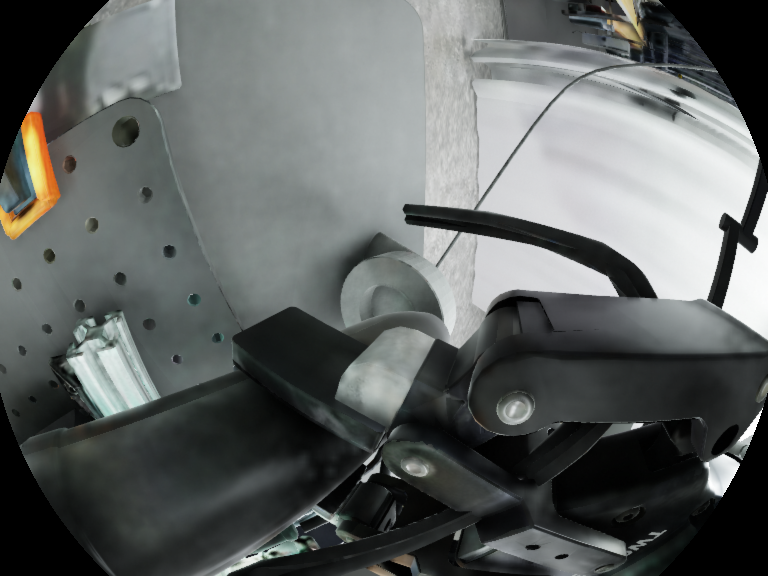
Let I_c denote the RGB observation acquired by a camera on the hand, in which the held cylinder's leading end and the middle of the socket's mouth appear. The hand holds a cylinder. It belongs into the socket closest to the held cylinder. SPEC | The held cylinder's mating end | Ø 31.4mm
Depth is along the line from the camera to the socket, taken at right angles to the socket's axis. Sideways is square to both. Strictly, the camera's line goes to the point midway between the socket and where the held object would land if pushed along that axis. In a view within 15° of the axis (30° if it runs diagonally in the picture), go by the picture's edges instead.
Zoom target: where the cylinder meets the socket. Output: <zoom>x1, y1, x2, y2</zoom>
<zoom>190, 236, 530, 576</zoom>
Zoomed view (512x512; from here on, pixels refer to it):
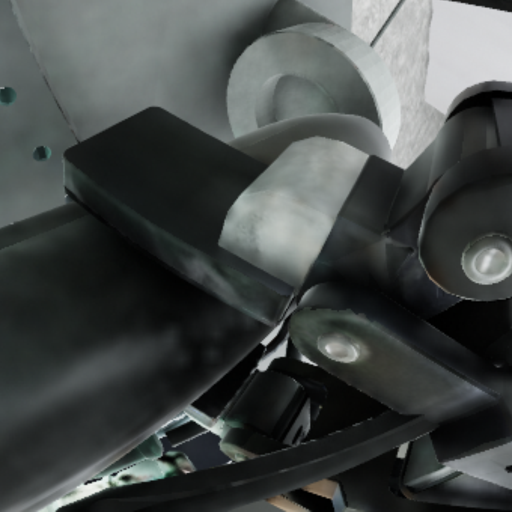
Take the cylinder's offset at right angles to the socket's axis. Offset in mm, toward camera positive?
17 mm
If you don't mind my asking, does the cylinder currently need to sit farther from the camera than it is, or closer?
farther
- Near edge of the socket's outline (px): (327, 93)
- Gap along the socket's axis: 6 mm
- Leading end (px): (357, 151)
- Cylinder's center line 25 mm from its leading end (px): (318, 179)
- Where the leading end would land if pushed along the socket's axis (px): (364, 144)
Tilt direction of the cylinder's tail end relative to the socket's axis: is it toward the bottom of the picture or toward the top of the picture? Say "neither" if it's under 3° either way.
Up
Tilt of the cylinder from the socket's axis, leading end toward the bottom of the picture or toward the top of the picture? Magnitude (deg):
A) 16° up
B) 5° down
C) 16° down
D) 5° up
B
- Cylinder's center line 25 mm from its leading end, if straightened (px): (320, 188)
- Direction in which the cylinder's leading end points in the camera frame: [0.55, -0.16, 0.82]
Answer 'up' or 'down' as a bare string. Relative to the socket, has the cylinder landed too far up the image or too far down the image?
down
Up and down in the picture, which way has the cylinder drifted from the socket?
Down
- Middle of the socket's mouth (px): (295, 122)
